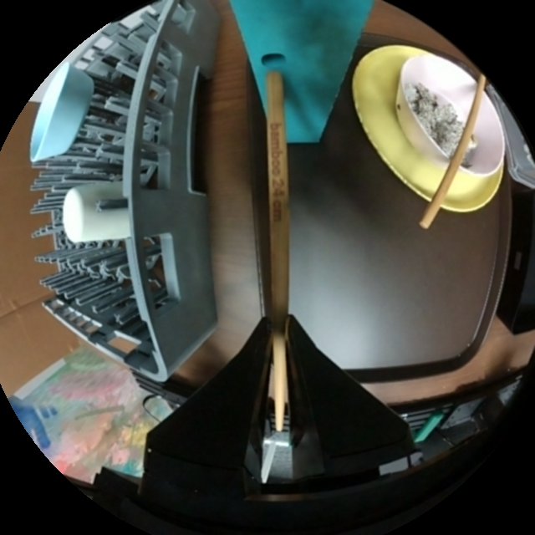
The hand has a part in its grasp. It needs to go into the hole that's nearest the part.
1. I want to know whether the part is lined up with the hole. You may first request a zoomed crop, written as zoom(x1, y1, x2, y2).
zoom(230, 30, 330, 130)
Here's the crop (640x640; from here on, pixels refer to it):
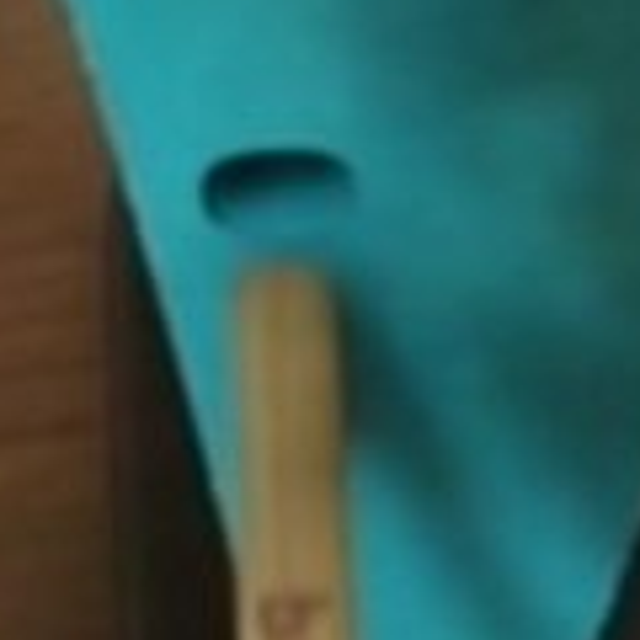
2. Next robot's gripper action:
Swing the part's tail end 4° closer to the camera, pivoting on its leading end. Shift the part 8.5 mm closer to the camera. Then guide it straight in.
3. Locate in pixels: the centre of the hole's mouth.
(278, 193)
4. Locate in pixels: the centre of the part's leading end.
(279, 278)
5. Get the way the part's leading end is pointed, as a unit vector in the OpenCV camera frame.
[-0.03, -0.95, -0.31]
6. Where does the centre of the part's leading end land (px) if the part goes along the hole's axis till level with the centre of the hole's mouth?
(278, 265)
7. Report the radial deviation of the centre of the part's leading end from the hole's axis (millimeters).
8.5
